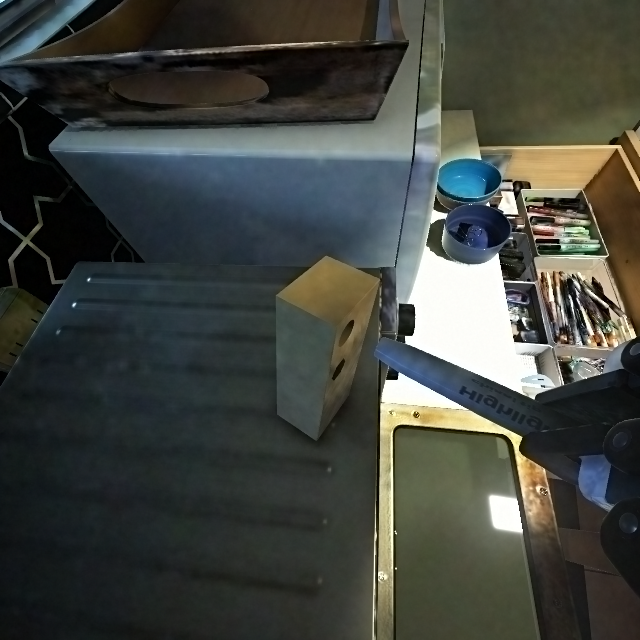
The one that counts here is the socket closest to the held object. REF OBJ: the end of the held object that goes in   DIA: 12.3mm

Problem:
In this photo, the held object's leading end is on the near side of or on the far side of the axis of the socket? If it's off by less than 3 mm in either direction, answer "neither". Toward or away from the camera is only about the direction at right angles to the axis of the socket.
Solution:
neither

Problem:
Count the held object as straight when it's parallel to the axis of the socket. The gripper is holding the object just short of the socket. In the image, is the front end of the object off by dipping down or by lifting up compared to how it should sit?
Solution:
down

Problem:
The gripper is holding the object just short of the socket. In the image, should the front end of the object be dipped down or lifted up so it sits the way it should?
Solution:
up
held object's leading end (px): (378, 346)
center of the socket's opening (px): (346, 333)
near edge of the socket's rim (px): (342, 331)
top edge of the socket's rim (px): (353, 319)
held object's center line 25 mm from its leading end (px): (434, 373)
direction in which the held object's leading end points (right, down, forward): [-0.83, -0.41, 0.37]
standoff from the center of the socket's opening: 15.5 mm
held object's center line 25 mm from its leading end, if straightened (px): (433, 374)
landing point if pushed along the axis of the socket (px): (347, 330)
